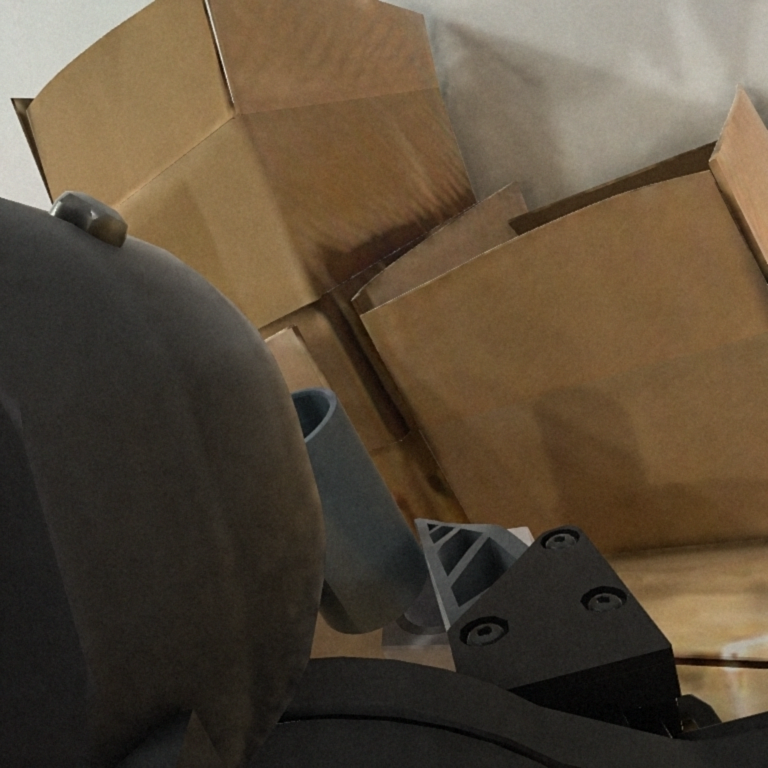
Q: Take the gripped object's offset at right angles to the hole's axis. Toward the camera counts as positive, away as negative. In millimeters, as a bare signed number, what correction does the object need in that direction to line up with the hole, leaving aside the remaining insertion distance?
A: -1.1
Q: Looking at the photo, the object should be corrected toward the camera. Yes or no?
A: No
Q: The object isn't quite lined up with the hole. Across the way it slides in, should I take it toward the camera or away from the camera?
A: away
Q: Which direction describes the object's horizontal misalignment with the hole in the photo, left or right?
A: Left
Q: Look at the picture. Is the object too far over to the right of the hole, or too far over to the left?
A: left
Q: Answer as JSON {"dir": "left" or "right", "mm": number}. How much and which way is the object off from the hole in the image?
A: {"dir": "left", "mm": 17.5}
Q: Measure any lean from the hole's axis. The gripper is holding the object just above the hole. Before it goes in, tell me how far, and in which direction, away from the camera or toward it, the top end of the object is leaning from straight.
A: 14 degrees, toward the camera
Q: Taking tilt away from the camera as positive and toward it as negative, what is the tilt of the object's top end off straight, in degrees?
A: -14°
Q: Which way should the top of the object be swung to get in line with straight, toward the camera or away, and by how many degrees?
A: Away from the camera, 14°
